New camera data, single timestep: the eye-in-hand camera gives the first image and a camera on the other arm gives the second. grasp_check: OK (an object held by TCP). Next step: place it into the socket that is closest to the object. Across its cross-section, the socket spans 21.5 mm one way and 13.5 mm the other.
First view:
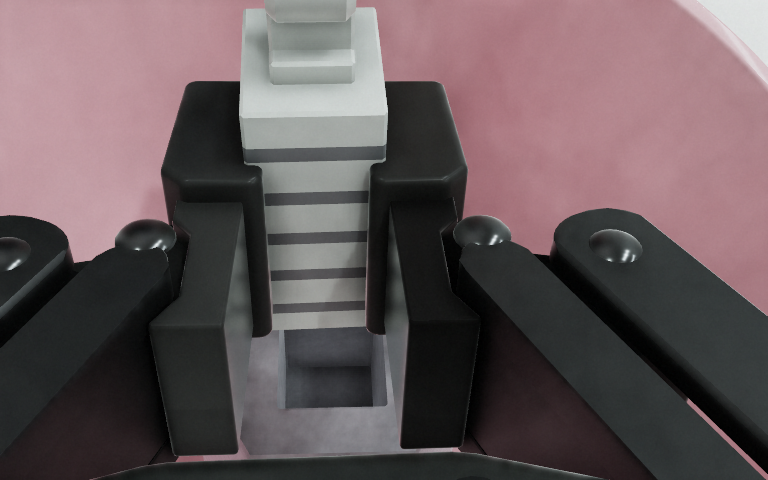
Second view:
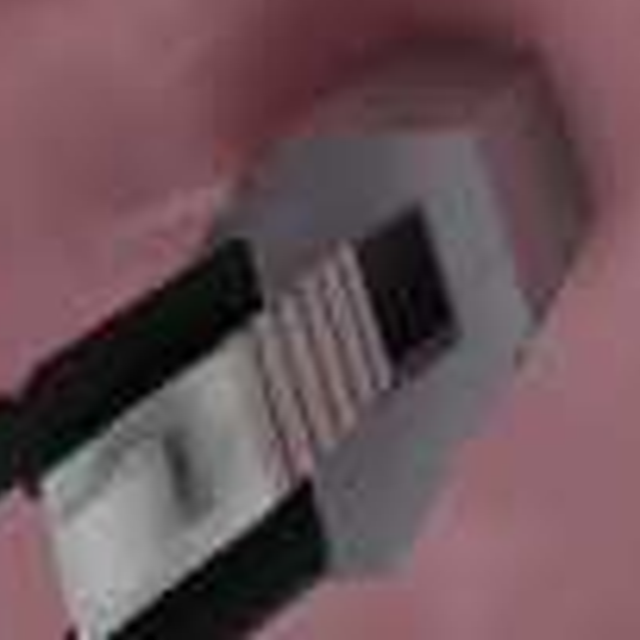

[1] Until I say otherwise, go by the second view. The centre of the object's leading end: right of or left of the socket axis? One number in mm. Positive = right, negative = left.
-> -3
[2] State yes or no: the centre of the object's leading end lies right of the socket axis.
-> no
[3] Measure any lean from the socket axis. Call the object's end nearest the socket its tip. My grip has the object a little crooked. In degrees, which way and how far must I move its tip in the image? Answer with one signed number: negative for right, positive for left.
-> 4°
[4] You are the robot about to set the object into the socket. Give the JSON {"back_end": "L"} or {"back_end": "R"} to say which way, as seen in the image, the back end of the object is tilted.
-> {"back_end": "L"}
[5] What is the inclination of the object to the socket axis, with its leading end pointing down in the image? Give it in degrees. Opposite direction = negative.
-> -1
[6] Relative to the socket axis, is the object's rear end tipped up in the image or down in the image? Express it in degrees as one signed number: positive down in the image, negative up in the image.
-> 1
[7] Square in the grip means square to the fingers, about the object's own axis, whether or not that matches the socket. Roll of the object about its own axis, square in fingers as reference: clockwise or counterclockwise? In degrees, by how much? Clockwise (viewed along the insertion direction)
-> counterclockwise, 1°
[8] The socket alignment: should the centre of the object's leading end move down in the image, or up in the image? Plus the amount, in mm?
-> 0 mm
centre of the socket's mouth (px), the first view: [331, 335]
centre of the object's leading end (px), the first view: [317, 253]
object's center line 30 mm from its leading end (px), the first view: [311, 37]
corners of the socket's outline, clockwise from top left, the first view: [280, 272], [378, 271], [387, 406], [276, 408]
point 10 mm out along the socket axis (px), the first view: [331, 287]
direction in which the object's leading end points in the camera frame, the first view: [-0.05, 0.61, 0.79]
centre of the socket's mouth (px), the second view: [329, 349]
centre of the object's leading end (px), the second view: [259, 393]
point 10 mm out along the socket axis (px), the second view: [310, 372]
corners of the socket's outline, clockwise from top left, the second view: [192, 356], [419, 198], [462, 342], [231, 512]
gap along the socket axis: 19 mm
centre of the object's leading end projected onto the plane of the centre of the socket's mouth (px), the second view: [299, 346]
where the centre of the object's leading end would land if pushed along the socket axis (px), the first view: [317, 350]
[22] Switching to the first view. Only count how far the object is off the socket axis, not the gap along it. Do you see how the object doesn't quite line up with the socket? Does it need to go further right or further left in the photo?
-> It needs to go further right.
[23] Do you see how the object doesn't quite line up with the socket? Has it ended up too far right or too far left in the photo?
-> It's ended up too far left.
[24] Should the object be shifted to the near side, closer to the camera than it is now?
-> No
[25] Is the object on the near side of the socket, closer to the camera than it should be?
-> Yes
